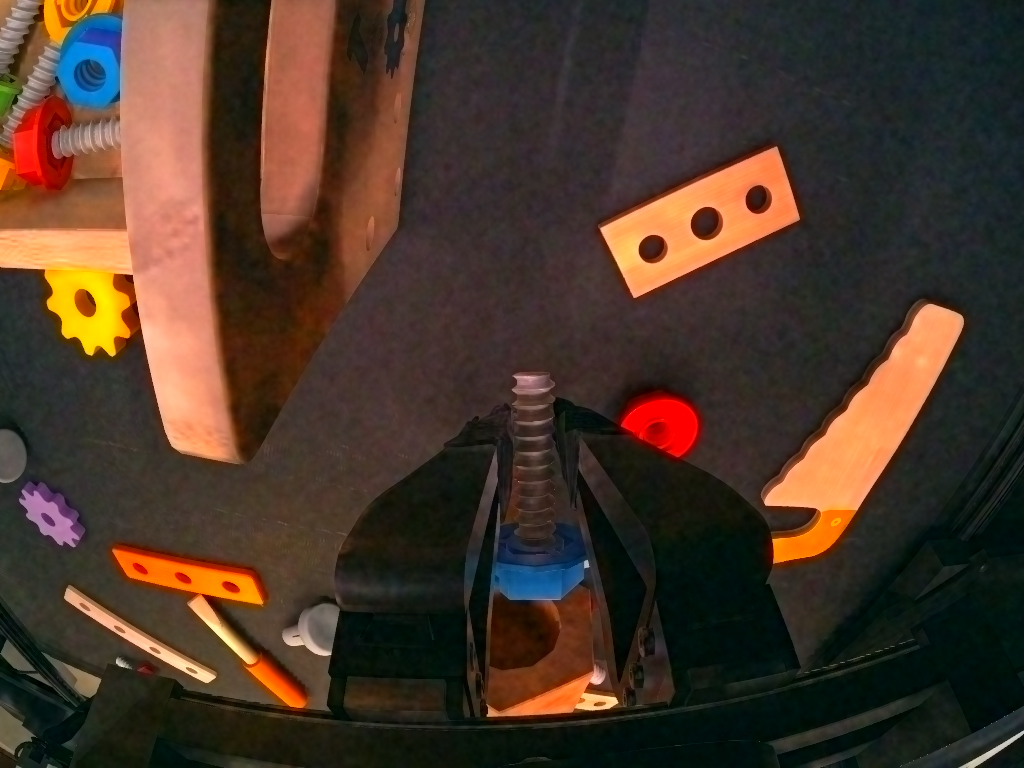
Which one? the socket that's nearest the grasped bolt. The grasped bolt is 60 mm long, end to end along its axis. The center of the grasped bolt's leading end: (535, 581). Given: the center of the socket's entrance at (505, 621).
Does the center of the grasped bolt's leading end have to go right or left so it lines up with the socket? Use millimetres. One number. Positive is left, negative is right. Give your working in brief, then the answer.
Leading end at (535, 581), socket at (505, 621)
Gap along the axis ≈ 21.0 mm
Pushed straight in, it lands at (525, 619)
Its miss has a component of 18.8 px right
Scale that way ≈ 3.16 px/mm
Offset = 18.8 / 3.16 = 5.9 mm
Answer: 5.9
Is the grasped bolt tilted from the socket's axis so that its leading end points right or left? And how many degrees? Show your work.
Leading end at (535, 581)
50 mm back along its center line: (533, 410)
If it were straight, that would be at (567, 451)
The difference has a component of 42.1 px left
At about 4.05 px/mm, that's 42.1 / 4.05 = 10.4 mm
Its tail end leans asin(10.4 / 50) = 12° that way, so its leading end points right
Answer: 12° right
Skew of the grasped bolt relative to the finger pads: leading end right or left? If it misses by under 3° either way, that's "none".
none
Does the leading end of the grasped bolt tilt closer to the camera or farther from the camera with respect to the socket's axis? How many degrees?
26° closer
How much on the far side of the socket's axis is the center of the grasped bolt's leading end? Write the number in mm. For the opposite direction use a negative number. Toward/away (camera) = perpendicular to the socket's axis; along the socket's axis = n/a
2.4
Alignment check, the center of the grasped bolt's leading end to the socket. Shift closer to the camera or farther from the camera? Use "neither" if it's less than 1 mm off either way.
Closer
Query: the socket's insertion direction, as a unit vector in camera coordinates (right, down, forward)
[-0.12, 0.84, 0.54]
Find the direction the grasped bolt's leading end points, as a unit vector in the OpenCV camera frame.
[0.02, 1.00, 0.09]
